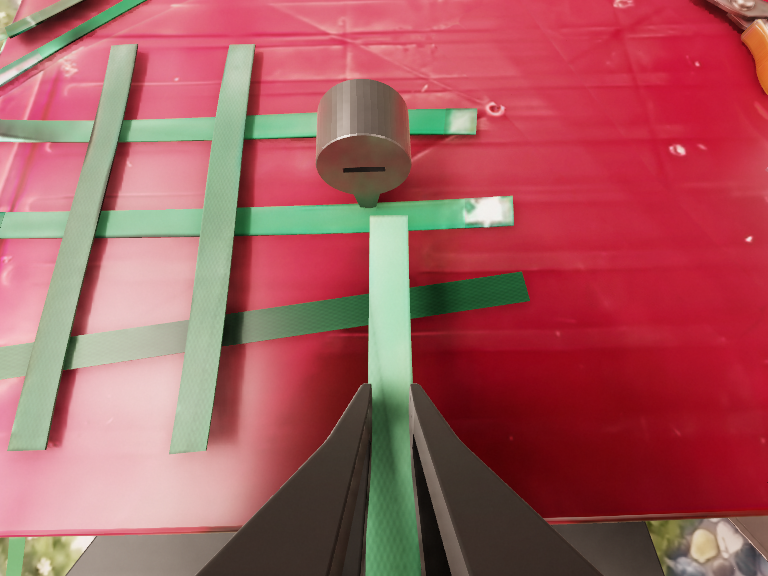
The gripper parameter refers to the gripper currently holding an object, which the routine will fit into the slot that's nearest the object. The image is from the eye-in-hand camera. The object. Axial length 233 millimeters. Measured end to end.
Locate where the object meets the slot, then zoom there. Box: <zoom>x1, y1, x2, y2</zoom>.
<zoom>290, 150, 480, 340</zoom>
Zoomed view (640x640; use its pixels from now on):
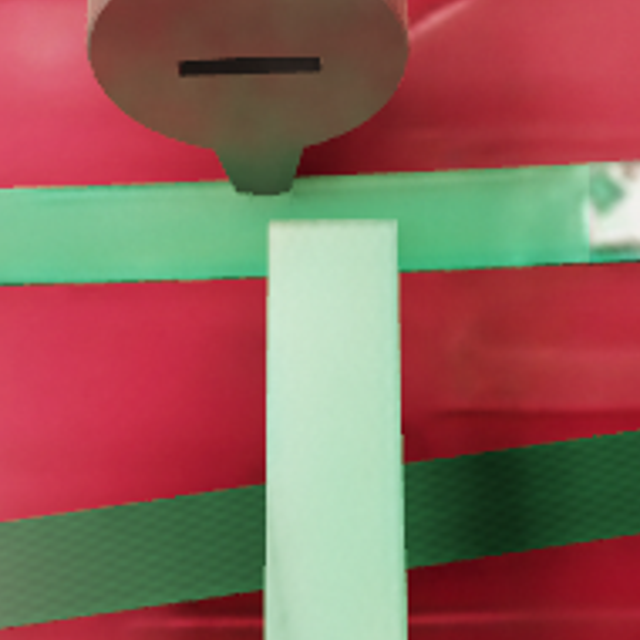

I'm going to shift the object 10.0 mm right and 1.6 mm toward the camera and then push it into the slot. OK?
Not yet. That move goes the wrong way. Swing the object's back end 5° away from the camera, pivoting on its leading end. Move the object 10.0 mm left and 1.6 mm toward the camera. Then slide it straight in.
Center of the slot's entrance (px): (249, 65)
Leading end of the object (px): (332, 221)
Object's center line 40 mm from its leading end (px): (336, 528)
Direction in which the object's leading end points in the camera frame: [0.00, -0.93, 0.36]
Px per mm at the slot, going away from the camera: 4.9
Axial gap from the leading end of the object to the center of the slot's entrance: 21.8 mm
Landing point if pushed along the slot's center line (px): (327, 71)
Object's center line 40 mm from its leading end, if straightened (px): (344, 535)
